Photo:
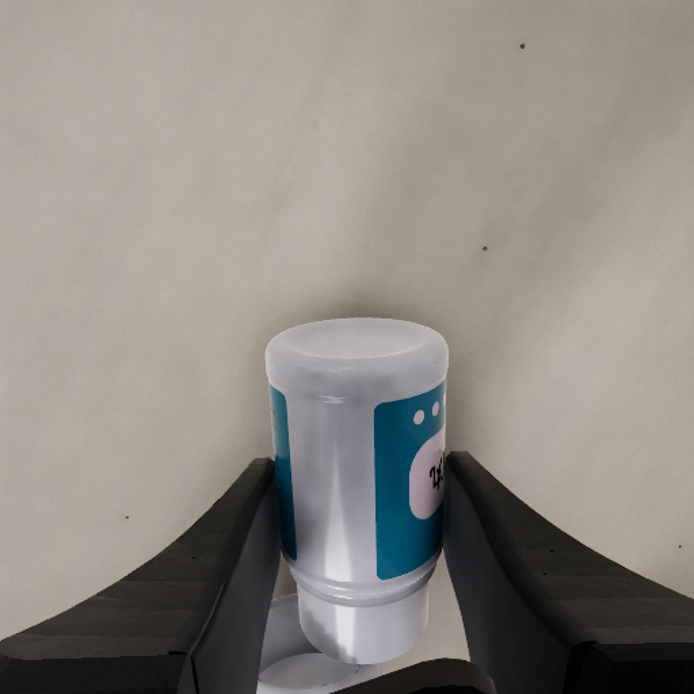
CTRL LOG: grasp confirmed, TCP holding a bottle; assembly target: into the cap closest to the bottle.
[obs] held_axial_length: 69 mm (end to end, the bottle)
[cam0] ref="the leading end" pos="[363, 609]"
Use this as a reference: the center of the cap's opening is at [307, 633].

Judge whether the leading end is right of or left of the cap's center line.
right
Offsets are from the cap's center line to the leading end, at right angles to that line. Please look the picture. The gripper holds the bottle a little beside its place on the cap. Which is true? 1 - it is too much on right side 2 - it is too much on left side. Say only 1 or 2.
1
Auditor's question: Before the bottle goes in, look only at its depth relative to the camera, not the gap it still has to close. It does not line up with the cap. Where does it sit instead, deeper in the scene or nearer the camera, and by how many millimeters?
Deeper in the scene, 2.0 mm
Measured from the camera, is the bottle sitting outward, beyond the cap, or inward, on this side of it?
Outward
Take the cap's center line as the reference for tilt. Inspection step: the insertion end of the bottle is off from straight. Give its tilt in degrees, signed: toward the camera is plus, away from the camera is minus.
-10°
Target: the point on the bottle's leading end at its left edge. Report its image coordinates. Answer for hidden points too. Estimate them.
[299, 613]
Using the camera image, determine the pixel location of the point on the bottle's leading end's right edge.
[426, 605]
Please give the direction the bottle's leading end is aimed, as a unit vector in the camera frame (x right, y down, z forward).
[0.03, 0.96, 0.28]
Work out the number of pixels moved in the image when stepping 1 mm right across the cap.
4.2
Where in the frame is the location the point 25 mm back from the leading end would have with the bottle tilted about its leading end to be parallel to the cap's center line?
[361, 509]
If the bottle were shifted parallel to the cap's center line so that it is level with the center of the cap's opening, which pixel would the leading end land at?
[363, 625]
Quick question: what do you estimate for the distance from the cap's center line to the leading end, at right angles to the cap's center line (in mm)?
13.7
